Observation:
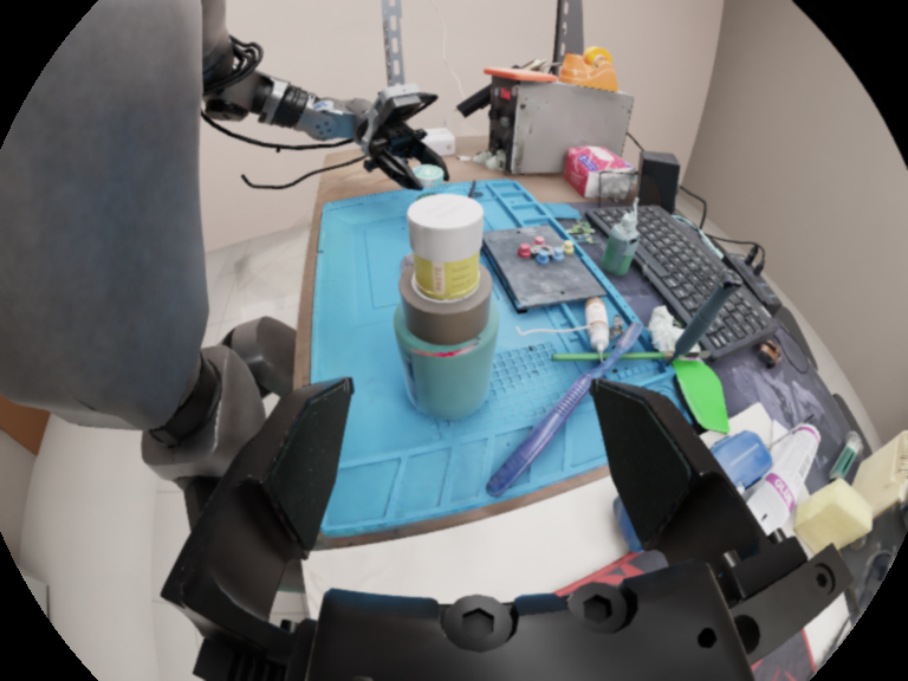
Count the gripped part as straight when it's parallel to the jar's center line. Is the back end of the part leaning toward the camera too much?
Yes
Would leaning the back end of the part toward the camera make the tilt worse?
Yes
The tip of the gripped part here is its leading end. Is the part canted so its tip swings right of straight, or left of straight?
Left
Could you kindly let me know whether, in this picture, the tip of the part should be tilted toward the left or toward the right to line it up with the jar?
The tip should be tilted toward the right.
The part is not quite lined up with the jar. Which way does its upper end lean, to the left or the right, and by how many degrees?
To the right, 5°
